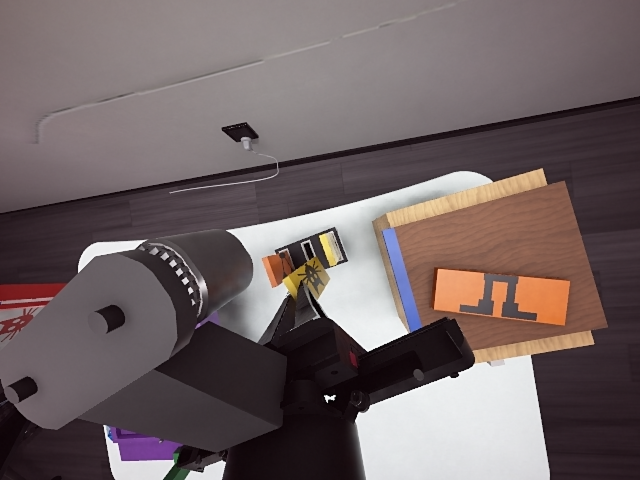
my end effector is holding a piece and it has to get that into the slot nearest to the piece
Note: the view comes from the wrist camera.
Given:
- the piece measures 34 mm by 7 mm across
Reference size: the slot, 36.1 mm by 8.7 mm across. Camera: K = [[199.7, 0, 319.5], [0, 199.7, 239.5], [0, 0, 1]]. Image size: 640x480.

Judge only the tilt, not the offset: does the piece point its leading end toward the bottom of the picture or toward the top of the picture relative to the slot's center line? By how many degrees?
4° up
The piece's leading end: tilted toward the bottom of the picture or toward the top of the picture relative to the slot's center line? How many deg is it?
4° up
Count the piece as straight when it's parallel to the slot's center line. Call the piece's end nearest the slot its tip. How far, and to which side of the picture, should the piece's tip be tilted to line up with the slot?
5° to the left
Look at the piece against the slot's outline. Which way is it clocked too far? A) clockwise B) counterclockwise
B
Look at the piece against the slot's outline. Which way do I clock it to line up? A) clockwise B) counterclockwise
A
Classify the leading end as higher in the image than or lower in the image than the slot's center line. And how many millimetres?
14.0 mm lower
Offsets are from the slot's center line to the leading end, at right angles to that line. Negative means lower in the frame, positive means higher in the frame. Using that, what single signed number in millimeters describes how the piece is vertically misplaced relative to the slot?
-14.0 mm
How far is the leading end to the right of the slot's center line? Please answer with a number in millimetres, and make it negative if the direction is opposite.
18.4
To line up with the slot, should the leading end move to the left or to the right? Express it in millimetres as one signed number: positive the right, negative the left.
-18.4
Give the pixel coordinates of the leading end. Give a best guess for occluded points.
[321, 268]
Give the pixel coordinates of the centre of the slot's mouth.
[310, 255]
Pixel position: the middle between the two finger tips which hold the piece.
[301, 287]
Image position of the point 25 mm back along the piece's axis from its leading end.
[316, 273]
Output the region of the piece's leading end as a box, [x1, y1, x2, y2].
[311, 255, 330, 281]
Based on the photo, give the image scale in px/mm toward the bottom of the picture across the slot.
0.7
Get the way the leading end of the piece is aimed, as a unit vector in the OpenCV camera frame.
[0.23, -0.10, 0.97]
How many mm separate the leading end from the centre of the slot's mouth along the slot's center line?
Unclear when looking along the axis: roughly 17 to 45 mm. A look from the side would settle it.
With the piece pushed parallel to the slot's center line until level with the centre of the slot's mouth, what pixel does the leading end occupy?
[323, 265]
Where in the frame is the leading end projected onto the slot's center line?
[306, 257]
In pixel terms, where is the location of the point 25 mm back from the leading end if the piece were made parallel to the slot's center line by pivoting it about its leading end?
[318, 272]
